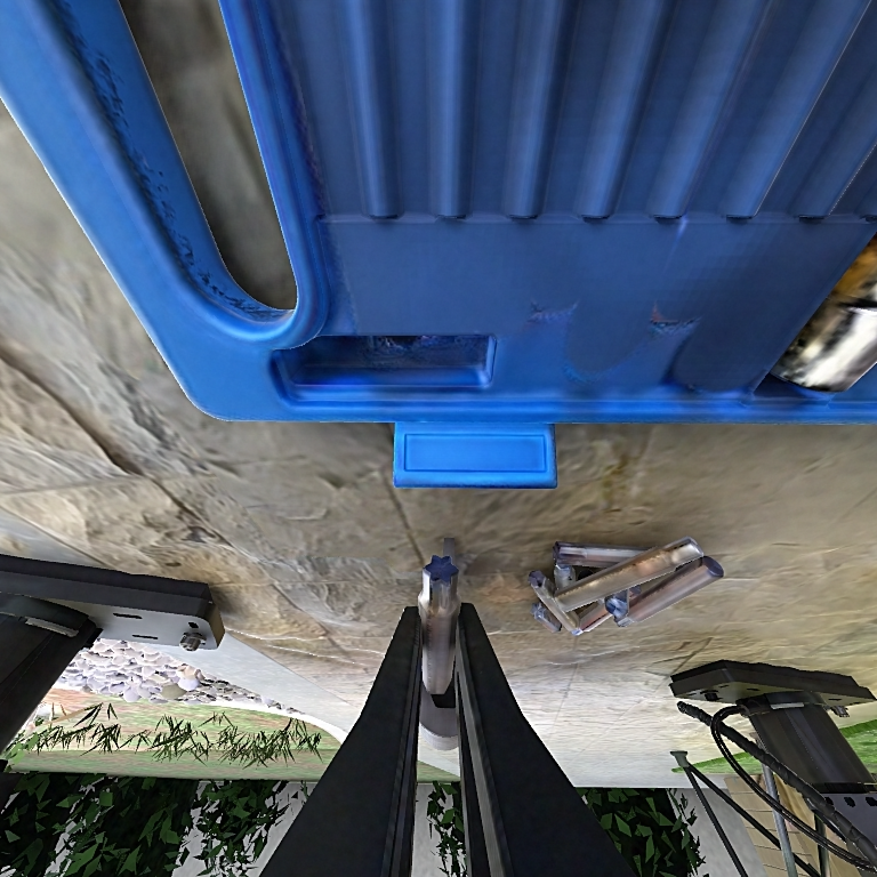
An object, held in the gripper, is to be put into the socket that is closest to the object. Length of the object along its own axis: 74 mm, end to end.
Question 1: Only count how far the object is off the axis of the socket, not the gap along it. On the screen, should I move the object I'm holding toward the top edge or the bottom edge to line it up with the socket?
bottom

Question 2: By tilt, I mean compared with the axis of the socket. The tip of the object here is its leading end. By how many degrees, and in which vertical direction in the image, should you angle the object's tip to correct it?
4° up

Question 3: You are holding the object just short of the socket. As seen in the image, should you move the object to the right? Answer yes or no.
Yes

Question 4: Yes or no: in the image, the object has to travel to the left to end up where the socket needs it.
No
